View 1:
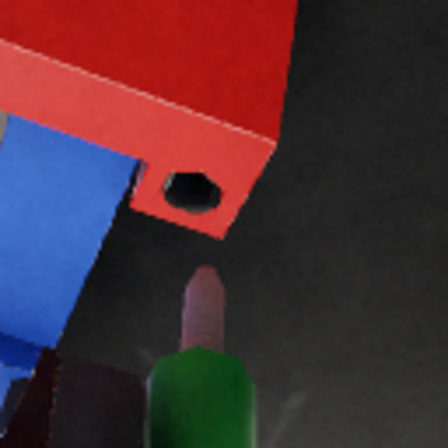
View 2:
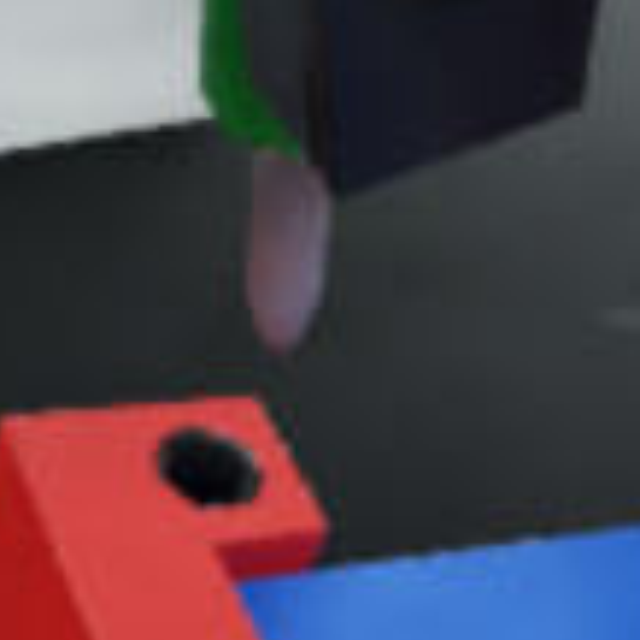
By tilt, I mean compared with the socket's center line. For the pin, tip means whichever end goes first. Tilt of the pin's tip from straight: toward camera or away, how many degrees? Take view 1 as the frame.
Away, 13°
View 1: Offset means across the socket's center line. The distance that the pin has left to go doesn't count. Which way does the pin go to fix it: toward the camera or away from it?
Toward the camera, 7.7 mm.
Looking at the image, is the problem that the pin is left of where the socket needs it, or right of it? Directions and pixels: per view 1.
It's right of it.
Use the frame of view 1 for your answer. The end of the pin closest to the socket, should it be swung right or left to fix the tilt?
It should be swung right.
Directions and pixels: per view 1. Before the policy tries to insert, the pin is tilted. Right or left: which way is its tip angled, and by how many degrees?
Left, 5 degrees
